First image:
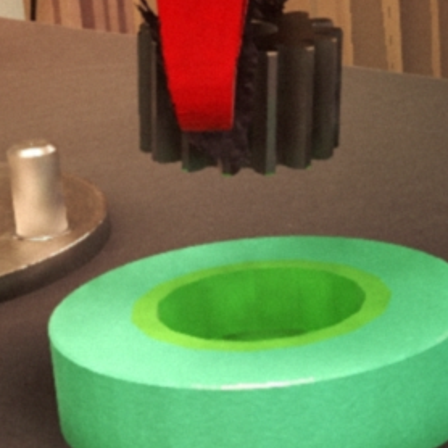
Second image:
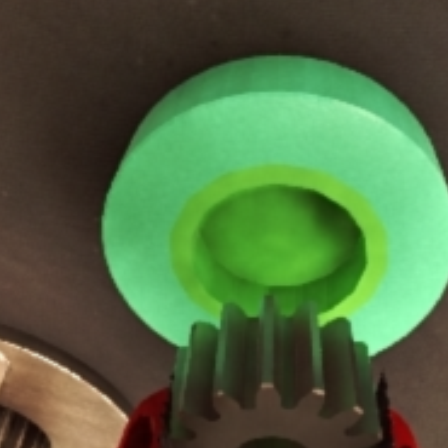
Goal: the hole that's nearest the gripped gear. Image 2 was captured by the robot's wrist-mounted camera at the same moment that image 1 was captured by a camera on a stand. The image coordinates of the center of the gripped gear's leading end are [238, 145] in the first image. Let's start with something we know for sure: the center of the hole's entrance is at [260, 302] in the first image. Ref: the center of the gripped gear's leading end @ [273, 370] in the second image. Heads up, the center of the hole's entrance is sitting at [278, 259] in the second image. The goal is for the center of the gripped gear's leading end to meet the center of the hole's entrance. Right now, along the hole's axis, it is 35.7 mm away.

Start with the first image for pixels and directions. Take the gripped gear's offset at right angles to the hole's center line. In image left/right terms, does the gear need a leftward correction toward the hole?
No
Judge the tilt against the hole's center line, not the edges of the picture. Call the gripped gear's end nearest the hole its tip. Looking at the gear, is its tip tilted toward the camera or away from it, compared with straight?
away
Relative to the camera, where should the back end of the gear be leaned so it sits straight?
Away from the camera
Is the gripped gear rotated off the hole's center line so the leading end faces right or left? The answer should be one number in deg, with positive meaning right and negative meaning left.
-5
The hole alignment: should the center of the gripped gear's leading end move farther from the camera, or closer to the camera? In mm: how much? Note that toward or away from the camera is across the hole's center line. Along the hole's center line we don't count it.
0.1 mm closer
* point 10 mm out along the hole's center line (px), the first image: [256, 259]
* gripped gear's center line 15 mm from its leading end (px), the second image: [272, 422]
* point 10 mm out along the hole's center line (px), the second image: [277, 285]
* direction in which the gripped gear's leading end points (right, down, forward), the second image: [0.05, -0.54, 0.84]
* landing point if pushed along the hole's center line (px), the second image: [278, 265]
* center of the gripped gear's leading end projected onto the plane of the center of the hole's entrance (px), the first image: [251, 303]
